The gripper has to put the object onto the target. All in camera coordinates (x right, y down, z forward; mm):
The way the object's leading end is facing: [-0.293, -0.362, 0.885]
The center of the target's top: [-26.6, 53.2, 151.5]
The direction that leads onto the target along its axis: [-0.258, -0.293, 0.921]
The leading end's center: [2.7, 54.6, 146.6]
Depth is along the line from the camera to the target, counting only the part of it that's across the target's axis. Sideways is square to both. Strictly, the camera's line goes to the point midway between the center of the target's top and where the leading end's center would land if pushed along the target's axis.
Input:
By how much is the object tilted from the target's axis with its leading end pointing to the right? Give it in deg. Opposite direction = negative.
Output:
-1.2
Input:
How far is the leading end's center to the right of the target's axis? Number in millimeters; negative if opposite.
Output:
26.5
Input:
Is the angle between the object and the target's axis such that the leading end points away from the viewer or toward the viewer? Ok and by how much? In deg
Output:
toward, 4.7°
